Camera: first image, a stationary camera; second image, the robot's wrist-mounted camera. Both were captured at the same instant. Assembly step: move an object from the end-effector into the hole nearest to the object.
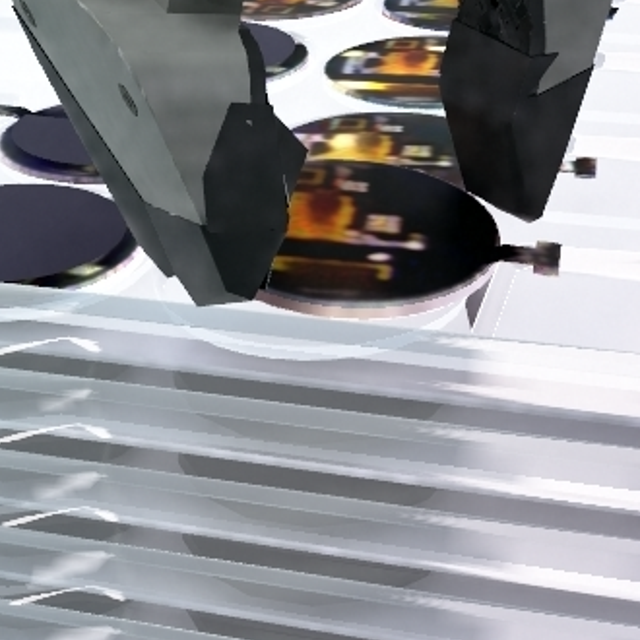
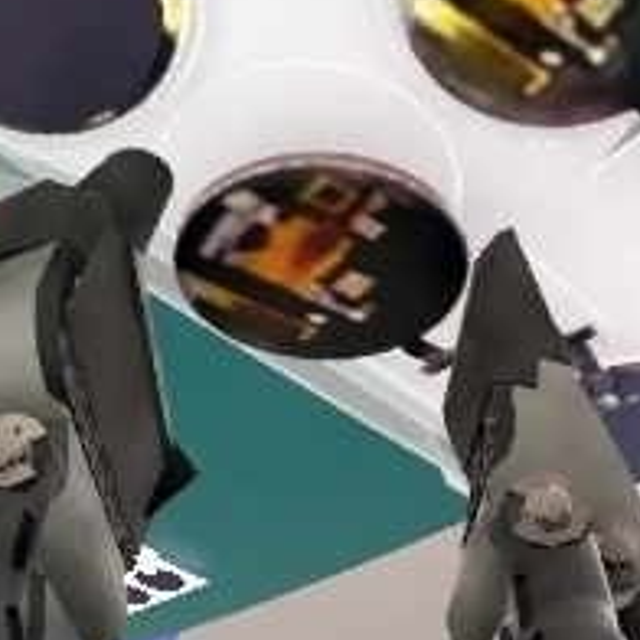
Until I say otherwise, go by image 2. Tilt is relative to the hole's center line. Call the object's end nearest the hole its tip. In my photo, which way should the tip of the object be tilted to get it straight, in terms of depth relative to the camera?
Away from the camera

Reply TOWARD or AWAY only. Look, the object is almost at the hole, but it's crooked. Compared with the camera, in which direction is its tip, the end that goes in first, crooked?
TOWARD

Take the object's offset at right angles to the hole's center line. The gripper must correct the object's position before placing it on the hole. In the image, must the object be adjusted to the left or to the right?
To the left

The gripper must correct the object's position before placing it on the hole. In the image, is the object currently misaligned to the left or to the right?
To the right

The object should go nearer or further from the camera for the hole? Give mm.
Nearer, 6.0 mm.
